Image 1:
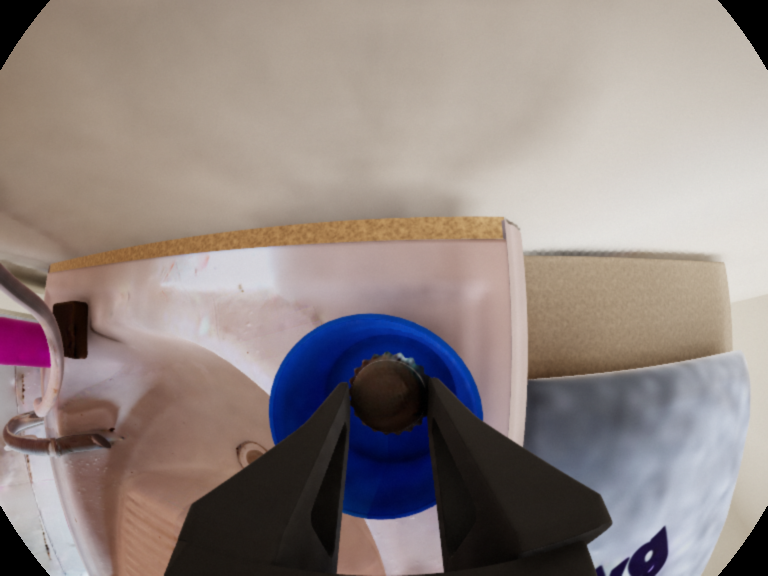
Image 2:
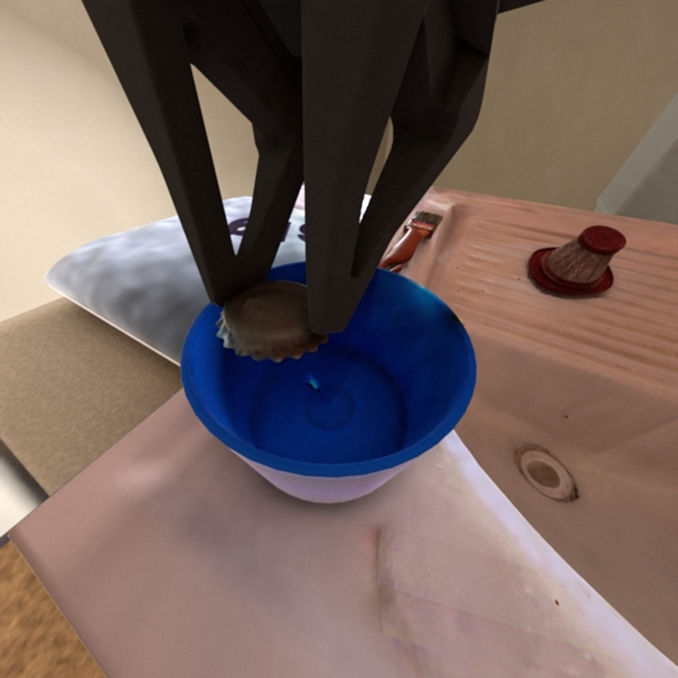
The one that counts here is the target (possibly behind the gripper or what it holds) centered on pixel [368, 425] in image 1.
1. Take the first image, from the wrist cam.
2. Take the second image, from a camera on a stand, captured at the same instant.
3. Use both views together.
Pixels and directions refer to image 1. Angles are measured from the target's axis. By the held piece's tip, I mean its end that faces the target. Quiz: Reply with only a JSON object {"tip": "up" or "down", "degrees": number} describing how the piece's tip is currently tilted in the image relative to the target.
{"tip": "up", "degrees": 4.0}
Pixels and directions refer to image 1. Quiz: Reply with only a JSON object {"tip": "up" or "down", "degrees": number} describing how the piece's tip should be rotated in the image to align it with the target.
{"tip": "down", "degrees": 4.0}
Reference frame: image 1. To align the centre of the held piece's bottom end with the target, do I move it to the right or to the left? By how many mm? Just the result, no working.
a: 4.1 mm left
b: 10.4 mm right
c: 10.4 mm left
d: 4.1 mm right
c
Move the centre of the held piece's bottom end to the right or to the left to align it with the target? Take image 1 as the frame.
left
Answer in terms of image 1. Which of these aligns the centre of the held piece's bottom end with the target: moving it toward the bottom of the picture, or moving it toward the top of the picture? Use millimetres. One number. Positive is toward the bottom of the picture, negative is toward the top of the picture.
15.2
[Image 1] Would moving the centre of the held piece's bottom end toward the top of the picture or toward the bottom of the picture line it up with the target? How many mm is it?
down, 15.2 mm
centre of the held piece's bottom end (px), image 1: (389, 394)
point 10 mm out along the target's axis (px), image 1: (362, 431)
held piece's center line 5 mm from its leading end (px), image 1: (387, 397)
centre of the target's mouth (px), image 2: (333, 323)
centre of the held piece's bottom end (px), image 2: (278, 319)
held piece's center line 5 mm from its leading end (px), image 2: (277, 305)
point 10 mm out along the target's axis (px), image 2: (333, 300)
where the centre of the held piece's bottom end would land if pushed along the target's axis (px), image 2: (282, 340)
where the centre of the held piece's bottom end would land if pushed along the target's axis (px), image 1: (392, 391)
